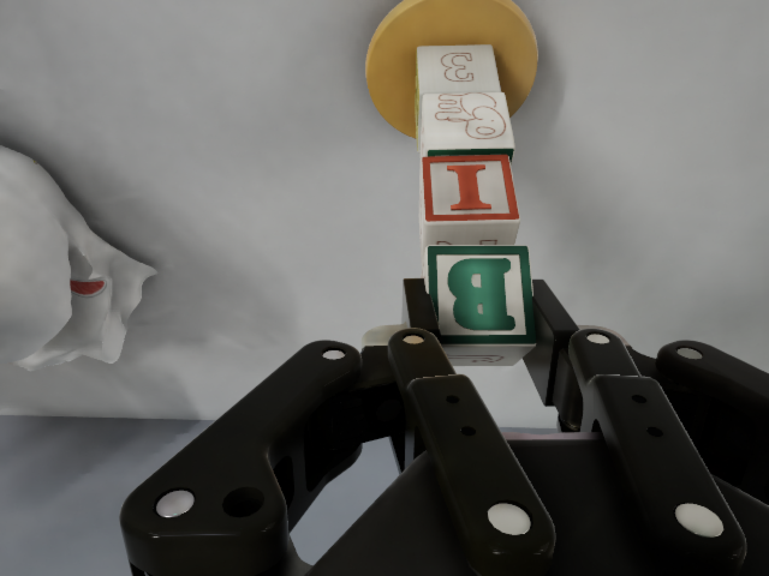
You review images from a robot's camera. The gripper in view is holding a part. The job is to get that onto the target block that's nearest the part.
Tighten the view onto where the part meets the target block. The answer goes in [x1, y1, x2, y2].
[300, 120, 580, 400]
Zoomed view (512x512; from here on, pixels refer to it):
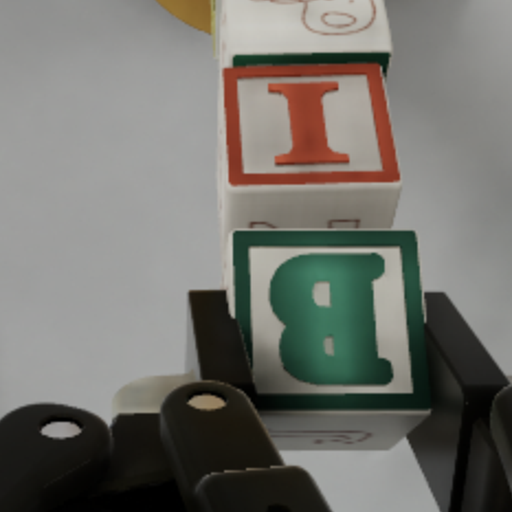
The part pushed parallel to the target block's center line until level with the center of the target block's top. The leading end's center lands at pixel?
[306, 224]
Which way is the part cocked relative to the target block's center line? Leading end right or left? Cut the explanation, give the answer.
Right
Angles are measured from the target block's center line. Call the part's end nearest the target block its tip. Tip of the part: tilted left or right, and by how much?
Right by 3.0°
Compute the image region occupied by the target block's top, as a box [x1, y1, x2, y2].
[221, 183, 405, 292]
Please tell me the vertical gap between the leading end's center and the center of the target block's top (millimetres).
8.2
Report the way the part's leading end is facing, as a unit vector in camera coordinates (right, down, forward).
[0.00, -0.95, 0.32]
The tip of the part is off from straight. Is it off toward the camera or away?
toward
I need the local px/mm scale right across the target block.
5.6
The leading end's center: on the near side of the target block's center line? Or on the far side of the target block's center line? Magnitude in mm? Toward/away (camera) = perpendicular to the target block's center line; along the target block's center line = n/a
5.1 mm to the near side
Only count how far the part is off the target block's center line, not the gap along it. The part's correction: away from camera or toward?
Away from the camera.
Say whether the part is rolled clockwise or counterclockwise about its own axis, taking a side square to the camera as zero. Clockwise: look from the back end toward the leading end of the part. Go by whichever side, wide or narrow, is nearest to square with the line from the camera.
Clockwise
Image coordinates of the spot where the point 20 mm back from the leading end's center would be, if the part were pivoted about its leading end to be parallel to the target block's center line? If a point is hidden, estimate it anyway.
[321, 360]
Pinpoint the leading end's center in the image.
[310, 261]
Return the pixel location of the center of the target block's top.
[307, 241]
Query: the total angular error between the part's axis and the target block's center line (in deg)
15.5
